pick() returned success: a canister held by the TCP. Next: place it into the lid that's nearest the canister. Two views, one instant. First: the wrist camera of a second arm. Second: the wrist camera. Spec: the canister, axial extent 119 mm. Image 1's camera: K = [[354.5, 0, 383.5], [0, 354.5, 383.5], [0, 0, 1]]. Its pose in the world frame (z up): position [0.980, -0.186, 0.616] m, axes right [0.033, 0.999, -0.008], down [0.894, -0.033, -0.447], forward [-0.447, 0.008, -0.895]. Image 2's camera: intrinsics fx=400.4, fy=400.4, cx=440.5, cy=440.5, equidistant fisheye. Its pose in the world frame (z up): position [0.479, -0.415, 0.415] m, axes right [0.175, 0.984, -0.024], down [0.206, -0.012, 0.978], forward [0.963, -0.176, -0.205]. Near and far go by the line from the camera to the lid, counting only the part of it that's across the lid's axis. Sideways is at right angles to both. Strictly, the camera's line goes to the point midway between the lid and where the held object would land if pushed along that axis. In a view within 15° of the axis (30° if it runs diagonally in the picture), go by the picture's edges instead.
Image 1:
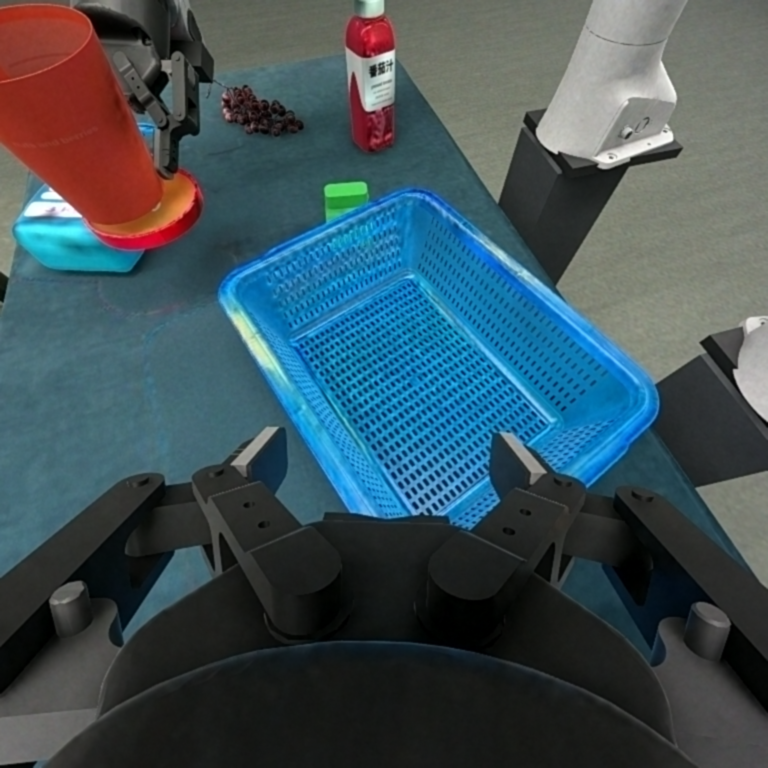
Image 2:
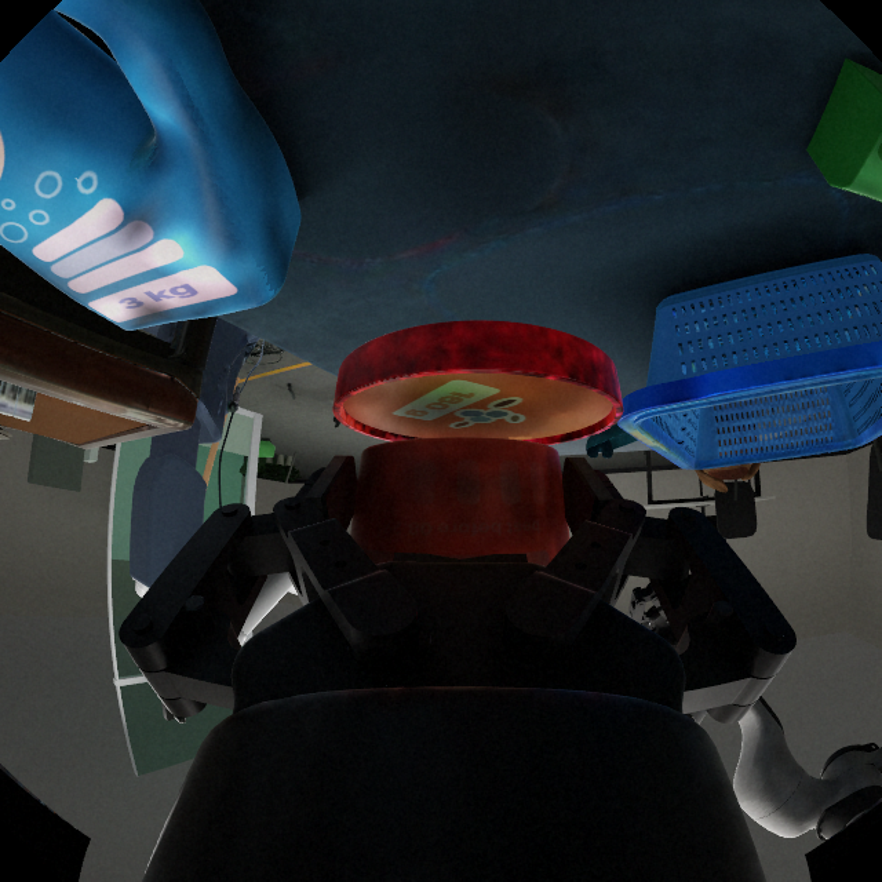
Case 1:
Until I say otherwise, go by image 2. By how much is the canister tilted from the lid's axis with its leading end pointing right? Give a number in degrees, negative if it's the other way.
-0.9

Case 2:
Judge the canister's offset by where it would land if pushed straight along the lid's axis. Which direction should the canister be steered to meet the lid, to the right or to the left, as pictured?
It should be steered to the right.

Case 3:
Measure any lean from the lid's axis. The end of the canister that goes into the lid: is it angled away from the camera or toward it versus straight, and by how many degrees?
Toward the camera, 1.8°

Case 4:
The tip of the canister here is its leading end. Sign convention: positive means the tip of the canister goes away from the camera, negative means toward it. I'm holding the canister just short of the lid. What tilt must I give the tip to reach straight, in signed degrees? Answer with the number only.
1.8

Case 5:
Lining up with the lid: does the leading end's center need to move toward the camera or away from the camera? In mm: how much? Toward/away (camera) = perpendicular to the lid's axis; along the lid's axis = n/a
toward, 11.2 mm

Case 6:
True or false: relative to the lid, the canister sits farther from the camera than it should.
True
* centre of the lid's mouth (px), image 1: x=140, y=198
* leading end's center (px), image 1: x=122, y=195
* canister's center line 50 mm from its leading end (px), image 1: x=84, y=143
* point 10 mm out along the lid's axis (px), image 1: x=134, y=189
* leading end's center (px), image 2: x=460, y=454
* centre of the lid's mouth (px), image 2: x=477, y=423
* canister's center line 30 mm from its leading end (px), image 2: x=459, y=525
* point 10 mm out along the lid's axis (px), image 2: x=477, y=447
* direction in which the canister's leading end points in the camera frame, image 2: [0.01, -0.98, 0.17]
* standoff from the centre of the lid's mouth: 10.7 mm
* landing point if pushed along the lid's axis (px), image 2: x=460, y=429
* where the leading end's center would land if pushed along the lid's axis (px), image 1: x=129, y=205

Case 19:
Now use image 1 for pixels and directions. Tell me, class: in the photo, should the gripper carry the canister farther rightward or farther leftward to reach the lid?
It should carry it farther rightward.

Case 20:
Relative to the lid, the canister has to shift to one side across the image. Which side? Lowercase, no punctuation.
right
